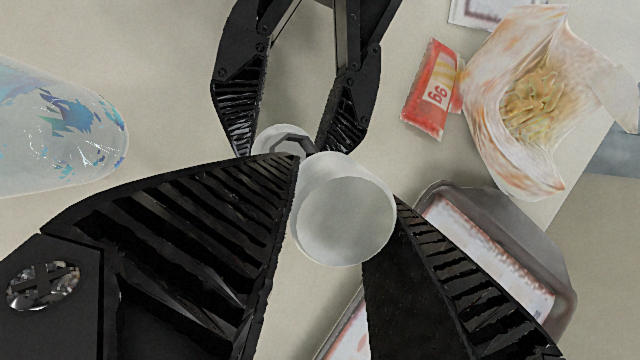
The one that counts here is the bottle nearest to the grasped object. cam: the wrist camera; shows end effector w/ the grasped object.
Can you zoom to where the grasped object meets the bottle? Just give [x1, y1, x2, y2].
[240, 80, 420, 260]
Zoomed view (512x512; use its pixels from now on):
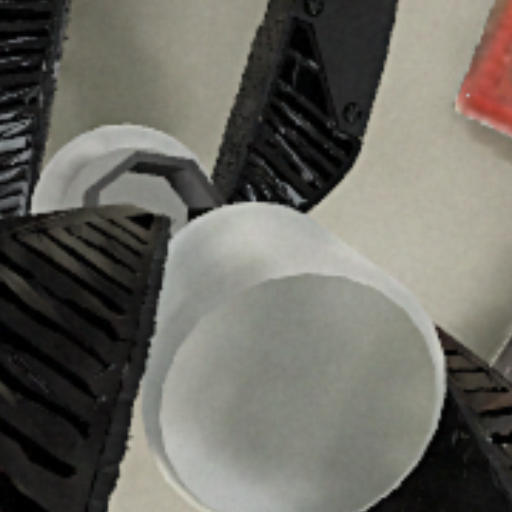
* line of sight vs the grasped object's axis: 21°
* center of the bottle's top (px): (157, 224)
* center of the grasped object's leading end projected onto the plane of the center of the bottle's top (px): (217, 293)
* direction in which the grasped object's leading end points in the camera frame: [-0.13, -0.28, 0.95]

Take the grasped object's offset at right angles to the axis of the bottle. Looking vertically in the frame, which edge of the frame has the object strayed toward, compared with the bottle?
The bottom edge

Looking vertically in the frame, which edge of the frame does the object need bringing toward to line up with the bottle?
The top edge

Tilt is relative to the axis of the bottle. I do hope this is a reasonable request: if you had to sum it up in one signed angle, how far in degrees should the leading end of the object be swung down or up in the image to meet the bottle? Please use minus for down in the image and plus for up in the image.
-10°
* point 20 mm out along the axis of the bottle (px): (182, 226)
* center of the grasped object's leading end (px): (251, 310)

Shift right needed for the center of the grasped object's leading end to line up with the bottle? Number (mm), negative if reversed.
-8.9

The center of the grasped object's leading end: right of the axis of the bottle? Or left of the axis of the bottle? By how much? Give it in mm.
8.9 mm right
